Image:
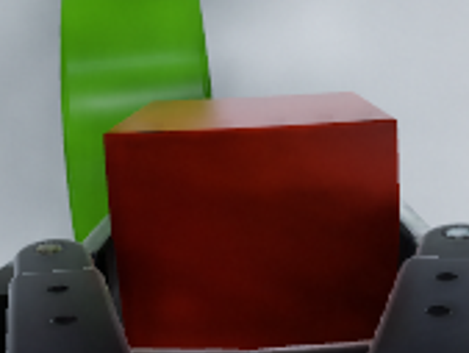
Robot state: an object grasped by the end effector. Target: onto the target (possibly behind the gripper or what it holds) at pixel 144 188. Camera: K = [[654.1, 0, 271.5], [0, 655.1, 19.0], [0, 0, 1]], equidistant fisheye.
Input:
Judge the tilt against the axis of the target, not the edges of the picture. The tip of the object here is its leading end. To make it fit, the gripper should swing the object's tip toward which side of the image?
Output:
Left
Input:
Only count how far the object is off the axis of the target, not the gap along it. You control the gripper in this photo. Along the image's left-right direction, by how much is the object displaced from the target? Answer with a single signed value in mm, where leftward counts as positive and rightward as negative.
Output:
-27.9 mm
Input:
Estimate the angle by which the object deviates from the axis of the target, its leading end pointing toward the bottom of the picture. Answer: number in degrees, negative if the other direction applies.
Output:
0
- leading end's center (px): [257, 196]
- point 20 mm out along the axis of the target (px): [145, 209]
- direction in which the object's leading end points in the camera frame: [-0.02, 0.02, 1.00]
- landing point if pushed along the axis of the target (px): [249, 186]
